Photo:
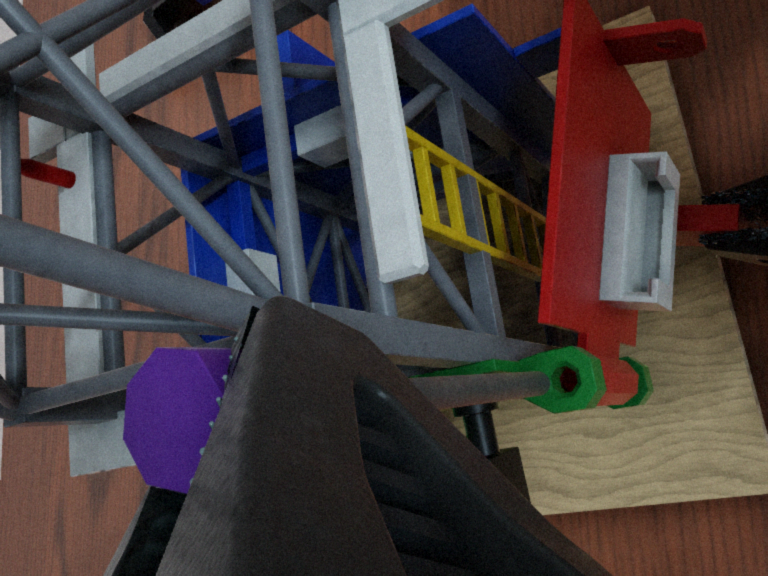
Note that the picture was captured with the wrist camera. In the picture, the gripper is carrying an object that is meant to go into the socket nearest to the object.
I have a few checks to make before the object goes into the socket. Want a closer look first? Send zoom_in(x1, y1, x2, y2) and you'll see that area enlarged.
zoom_in(500, 330, 610, 440)
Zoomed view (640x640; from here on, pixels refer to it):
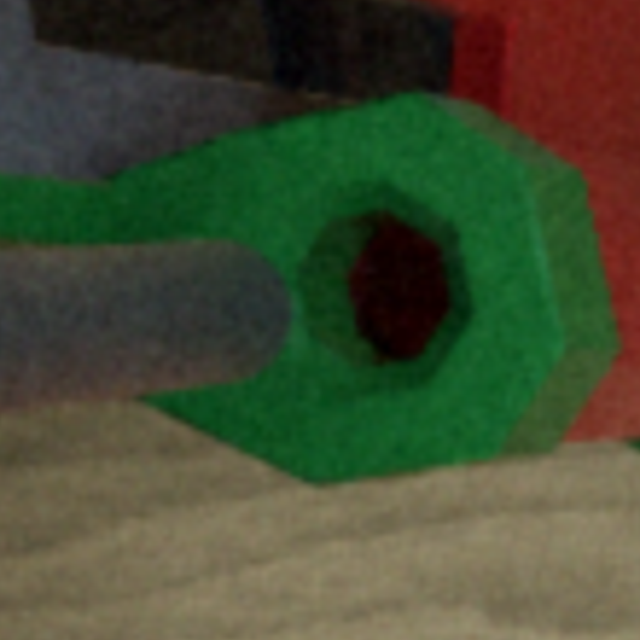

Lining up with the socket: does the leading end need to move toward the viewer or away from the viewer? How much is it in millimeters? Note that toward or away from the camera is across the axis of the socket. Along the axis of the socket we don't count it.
3.2 mm toward

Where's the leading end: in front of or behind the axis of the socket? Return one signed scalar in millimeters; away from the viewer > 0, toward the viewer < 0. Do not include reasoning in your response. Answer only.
3.2

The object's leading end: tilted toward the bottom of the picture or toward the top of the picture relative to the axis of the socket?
Up

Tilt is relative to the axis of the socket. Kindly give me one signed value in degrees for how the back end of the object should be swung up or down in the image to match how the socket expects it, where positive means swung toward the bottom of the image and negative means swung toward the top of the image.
-3°

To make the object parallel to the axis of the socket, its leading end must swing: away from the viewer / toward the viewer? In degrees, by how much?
0 degrees

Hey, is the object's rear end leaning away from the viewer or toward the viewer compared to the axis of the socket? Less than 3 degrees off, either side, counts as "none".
none

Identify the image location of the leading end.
(268, 306)

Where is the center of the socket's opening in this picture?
(363, 288)

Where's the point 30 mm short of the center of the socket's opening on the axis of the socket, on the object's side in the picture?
(120, 275)

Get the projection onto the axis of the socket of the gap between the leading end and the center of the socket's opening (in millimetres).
3.0

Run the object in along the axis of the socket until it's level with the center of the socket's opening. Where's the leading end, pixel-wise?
(290, 307)

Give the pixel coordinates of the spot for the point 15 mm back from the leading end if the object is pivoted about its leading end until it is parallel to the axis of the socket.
(148, 301)

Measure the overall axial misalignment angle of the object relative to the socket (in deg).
3
